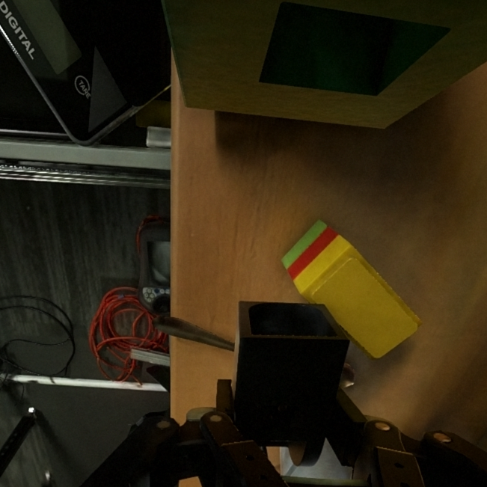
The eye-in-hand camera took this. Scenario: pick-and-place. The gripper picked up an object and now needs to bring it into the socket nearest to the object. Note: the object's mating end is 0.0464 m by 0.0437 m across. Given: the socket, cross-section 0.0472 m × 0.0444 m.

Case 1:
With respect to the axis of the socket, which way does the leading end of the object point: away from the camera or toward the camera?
Toward

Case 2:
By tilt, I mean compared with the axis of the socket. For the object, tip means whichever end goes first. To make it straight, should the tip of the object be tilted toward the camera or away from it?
The tip should be tilted 9° away from the camera.

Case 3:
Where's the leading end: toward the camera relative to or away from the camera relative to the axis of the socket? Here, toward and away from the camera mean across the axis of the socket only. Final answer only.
Away

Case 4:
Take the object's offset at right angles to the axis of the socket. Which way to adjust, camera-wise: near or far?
Near.

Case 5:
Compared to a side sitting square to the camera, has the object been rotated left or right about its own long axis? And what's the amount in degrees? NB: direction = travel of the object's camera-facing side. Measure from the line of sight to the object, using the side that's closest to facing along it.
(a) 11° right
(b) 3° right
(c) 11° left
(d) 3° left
a

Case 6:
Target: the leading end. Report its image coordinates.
(288, 318)

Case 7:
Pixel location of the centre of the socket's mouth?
(338, 58)

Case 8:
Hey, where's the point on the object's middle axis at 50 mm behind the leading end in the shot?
(273, 410)

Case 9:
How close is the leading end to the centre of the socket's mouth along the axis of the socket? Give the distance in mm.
84 mm

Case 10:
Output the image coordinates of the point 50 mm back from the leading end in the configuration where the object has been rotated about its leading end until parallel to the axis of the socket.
(269, 417)

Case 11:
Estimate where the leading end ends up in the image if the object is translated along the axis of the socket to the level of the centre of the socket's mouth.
(332, 79)
